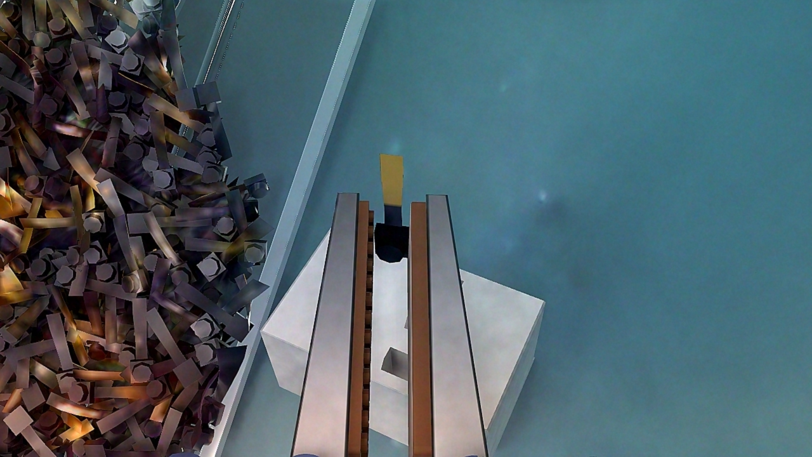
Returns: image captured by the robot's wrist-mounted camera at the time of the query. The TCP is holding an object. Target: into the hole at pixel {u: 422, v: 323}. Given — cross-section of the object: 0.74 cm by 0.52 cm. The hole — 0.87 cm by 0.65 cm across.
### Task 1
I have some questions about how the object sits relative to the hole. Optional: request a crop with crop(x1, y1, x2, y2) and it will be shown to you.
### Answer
crop(250, 150, 540, 440)
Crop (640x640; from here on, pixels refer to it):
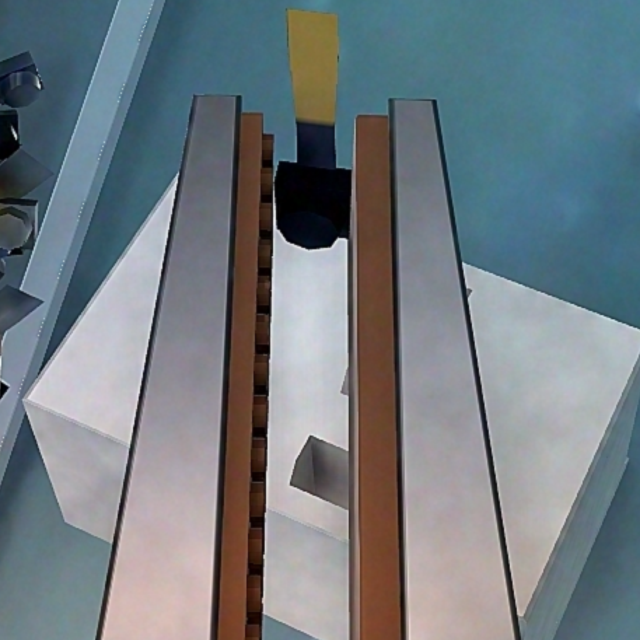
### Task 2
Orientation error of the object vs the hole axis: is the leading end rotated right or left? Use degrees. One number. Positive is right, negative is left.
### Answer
-1.3
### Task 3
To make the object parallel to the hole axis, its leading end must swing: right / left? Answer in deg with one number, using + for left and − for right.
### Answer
-1.3
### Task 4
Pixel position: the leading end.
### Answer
(313, 233)
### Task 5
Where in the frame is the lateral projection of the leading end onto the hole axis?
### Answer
(378, 214)
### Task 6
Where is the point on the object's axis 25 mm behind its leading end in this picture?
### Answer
(307, 58)
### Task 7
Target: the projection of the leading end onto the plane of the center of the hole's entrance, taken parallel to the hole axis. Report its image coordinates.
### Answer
(325, 399)
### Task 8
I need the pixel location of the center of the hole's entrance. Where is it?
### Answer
(381, 382)
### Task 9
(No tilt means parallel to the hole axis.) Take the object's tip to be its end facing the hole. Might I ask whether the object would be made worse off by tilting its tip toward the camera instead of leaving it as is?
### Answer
Yes
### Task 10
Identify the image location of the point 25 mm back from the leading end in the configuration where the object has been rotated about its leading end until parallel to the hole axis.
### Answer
(301, 65)
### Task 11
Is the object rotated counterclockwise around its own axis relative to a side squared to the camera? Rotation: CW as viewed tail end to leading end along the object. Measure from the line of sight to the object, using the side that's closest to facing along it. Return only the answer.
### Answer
no
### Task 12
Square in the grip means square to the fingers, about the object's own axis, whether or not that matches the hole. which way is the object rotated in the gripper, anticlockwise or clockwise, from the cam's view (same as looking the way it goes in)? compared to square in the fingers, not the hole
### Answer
clockwise
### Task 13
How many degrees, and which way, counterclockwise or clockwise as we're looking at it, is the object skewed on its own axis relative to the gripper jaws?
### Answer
9.8 degrees clockwise
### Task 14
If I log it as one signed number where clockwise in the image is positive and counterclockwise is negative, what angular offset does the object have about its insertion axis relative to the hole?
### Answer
-16.6°
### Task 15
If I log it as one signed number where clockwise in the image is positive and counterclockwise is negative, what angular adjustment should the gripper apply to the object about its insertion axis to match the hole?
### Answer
16.6°
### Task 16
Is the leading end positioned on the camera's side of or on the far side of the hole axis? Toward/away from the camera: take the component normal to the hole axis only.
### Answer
camera's side
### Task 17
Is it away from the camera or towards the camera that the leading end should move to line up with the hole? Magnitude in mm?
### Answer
away, 1.9 mm
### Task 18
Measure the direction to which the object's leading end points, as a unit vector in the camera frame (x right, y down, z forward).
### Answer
[0.01, 0.64, 0.77]
